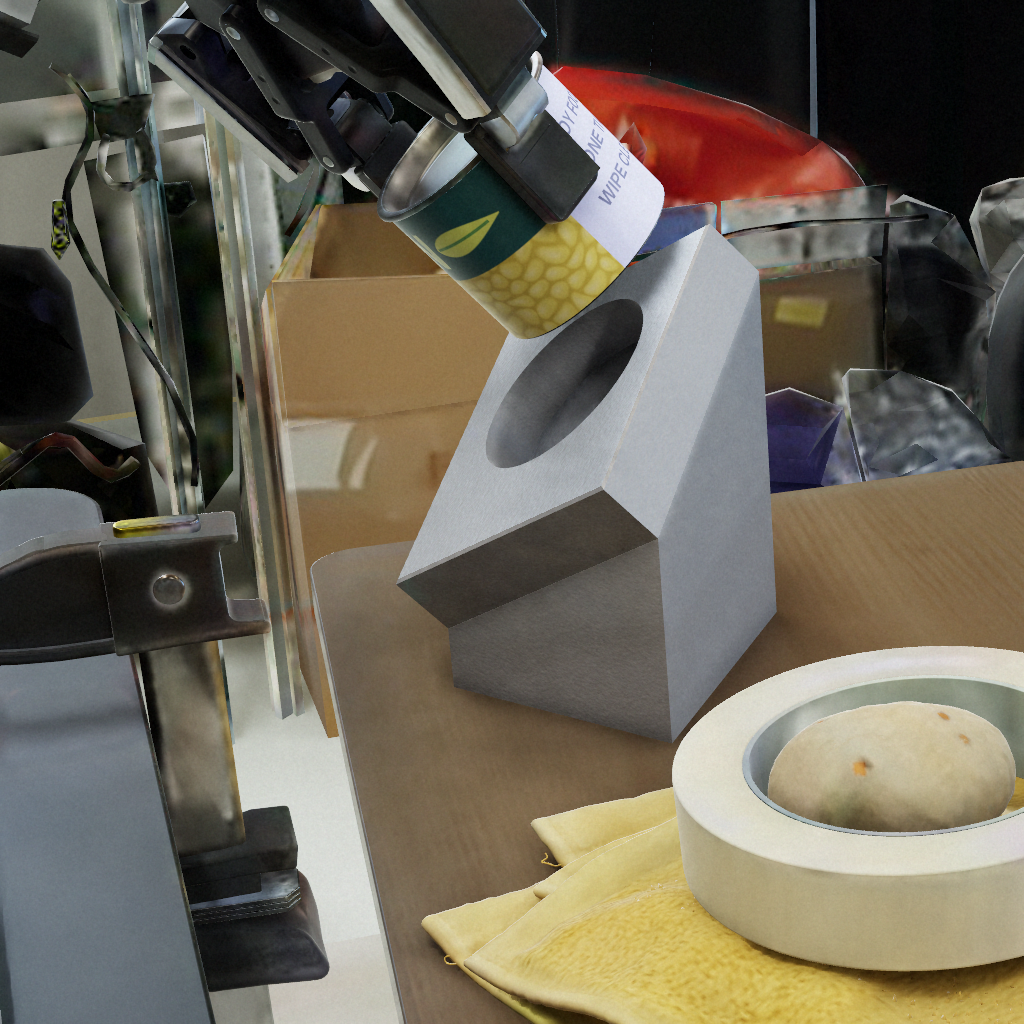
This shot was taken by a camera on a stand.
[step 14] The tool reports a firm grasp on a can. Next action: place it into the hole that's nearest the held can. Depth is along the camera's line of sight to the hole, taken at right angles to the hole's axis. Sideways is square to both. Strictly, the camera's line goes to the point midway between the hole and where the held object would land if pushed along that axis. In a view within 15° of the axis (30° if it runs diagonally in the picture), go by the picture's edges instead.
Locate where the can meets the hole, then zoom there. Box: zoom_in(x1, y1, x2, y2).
zoom_in(280, 10, 900, 630)
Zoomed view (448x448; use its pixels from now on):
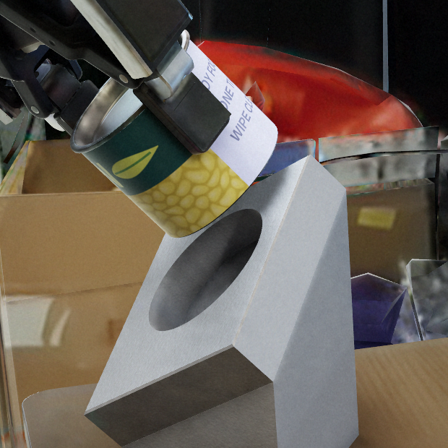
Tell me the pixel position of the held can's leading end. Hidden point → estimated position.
[221, 180]
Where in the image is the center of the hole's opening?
[204, 269]
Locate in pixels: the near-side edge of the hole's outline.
[225, 290]
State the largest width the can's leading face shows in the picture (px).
153
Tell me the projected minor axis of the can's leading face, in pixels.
49
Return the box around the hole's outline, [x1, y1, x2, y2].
[148, 208, 262, 330]
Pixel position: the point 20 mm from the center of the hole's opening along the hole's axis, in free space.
[170, 238]
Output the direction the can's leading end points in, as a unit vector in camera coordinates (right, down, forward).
[0.69, 0.63, 0.37]
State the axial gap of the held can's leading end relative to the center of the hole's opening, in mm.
13.0
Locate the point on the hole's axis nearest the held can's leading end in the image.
[182, 249]
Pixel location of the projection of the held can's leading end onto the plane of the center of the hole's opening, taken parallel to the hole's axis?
[243, 200]
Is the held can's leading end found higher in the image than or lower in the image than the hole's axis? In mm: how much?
31.4 mm higher
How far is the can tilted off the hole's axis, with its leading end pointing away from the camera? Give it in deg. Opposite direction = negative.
-1
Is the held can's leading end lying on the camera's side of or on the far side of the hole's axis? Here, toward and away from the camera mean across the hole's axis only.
far side
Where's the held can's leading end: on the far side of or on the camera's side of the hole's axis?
far side
